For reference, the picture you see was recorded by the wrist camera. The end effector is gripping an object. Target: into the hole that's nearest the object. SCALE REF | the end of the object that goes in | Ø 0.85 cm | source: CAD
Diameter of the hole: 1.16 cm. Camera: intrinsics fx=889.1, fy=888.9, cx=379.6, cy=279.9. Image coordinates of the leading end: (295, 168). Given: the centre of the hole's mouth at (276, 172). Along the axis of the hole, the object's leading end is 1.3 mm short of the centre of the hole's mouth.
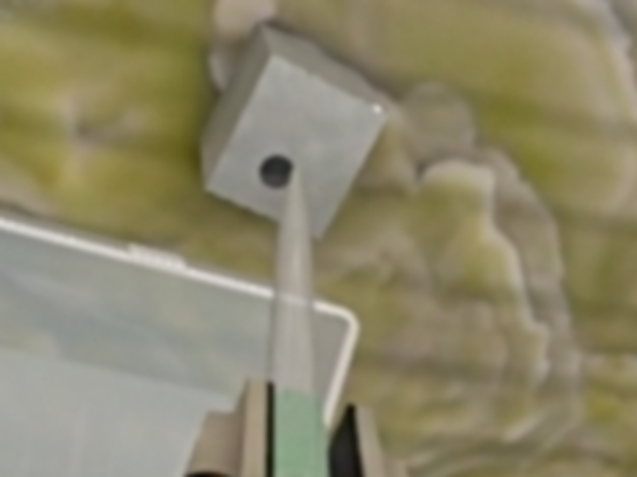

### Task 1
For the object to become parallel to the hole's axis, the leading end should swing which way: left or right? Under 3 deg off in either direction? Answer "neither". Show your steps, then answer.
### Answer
Leading end at (295, 168)
50 mm back along its center line: (294, 239)
If it were straight, that would be at (317, 228)
The difference has a component of 24.8 px left
At about 3.66 px/mm, that's 24.8 / 3.66 = 6.8 mm
Its back end leans asin(6.8 / 50) = 8° that way, so its leading end points right
So: left
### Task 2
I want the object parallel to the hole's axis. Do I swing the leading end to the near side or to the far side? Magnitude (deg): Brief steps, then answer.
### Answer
Leading end at (295, 168)
50 mm back along its center line: (294, 239)
If it were straight, that would be at (317, 228)
The difference has a component of 4.2 px to the far side
At about 3.33 px/mm, that's 4.2 / 3.33 = 1.3 mm
Its back end leans asin(1.3 / 50) = 1° that way, so its leading end points to the near side
So: far side, 1 deg
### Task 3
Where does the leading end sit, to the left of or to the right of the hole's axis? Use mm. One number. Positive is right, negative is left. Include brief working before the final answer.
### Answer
Leading end at (295, 168), hole at (276, 172)
Gap along the axis ≈ 1.3 mm
Pushed straight in, it lands at (295, 167)
Its miss has a component of 18.8 px right
Scale that way ≈ 3.09 px/mm
Offset = 18.8 / 3.09 = 6.1 mm
So: 6.1
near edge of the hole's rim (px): (271, 155)
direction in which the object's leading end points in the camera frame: [-0.08, -0.50, 0.86]
